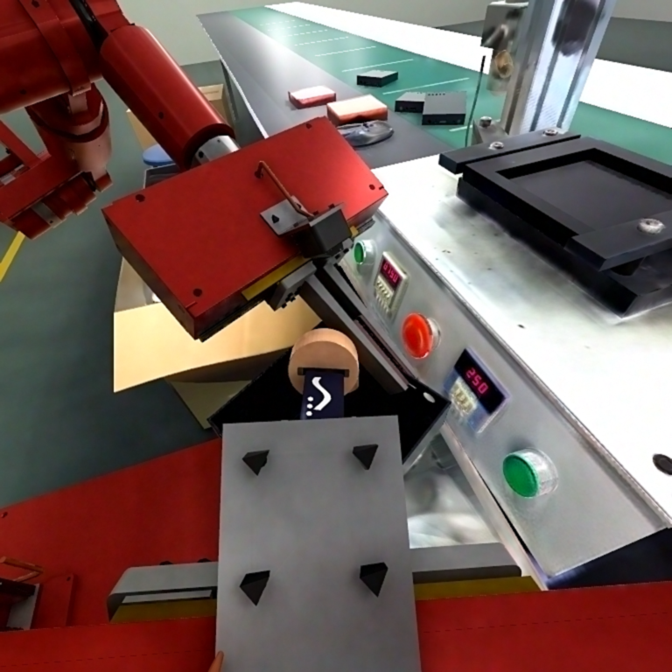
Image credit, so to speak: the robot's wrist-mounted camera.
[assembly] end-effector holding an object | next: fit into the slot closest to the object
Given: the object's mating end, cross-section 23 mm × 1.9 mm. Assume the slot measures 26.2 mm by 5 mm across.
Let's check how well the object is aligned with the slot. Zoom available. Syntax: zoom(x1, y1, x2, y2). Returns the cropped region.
zoom(280, 340, 380, 440)
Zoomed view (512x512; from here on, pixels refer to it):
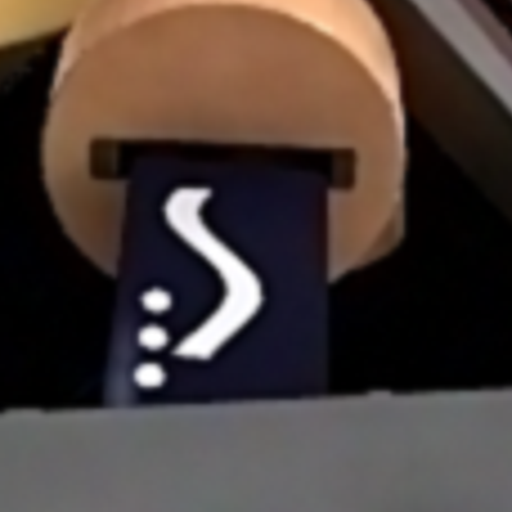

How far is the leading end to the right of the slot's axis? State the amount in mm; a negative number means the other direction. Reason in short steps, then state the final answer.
Leading end at (229, 167), slot at (222, 163)
Gap along the axis ≈ 3.7 mm
Pushed straight in, it lands at (230, 151)
Its miss has a component of 6.7 px right
Scale that way ≈ 8.44 px/mm
Offset = 6.7 / 8.44 = 0.8 mm
So: 0.8

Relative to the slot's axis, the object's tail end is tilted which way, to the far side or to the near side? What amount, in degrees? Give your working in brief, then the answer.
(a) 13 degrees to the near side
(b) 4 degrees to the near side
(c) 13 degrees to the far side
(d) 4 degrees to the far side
Leading end at (229, 167)
30 mm back along its center line: (218, 372)
If it were straight, that would be at (219, 321)
The difference has a component of 54.8 px to the far side
At about 7.98 px/mm, that's 54.8 / 7.98 = 6.9 mm
Its tail end leans asin(6.9 / 30) = 13° that way, so its leading end points to the near side
So: c

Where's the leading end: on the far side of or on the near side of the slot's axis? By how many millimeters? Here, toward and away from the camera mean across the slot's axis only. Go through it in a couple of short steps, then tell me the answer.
Leading end at (229, 167), slot at (222, 163)
Gap along the axis ≈ 3.7 mm
Pushed straight in, it lands at (230, 151)
Its miss has a component of 13.1 px to the near side
Scale that way ≈ 7.27 px/mm
Offset = 13.1 / 7.27 = 1.8 mm
So: Near side, 1.8 mm
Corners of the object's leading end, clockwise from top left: (131, 152), (328, 170), (326, 181), (130, 163)
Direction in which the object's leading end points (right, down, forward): [0.01, -0.62, 0.78]
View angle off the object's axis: 45 degrees
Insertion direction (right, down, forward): [0.01, -0.43, 0.90]
